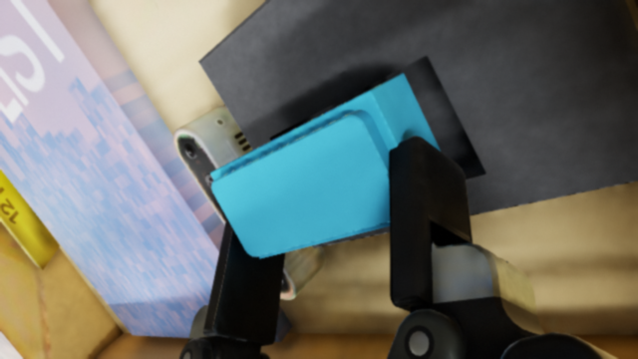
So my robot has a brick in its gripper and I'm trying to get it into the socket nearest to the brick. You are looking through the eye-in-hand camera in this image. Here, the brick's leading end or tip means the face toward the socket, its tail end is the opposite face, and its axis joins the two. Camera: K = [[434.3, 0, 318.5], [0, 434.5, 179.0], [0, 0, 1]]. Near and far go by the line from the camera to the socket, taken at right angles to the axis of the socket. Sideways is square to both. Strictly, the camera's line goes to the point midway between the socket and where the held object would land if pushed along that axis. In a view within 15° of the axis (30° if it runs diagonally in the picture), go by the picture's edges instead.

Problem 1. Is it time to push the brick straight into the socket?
Not yet. Tilt the brick's tail end 3.2 deg toward the bottom of the picture and 5.0 deg to the far side, pivoting on its leading end. Shift the brick 2.3 mm toward the bottom of the picture. Then push it straight in.

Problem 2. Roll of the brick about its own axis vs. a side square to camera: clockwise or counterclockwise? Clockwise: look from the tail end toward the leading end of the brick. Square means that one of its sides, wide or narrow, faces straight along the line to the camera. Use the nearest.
clockwise
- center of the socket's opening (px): x=362, y=153
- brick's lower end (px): x=338, y=165
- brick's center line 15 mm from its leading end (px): x=311, y=185
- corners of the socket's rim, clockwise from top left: x=269, y=137, x=426, y=55, x=486, y=174, x=318, y=219
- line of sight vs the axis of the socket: 39.2 deg
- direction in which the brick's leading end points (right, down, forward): [0.53, -0.39, 0.76]
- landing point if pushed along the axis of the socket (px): x=357, y=148
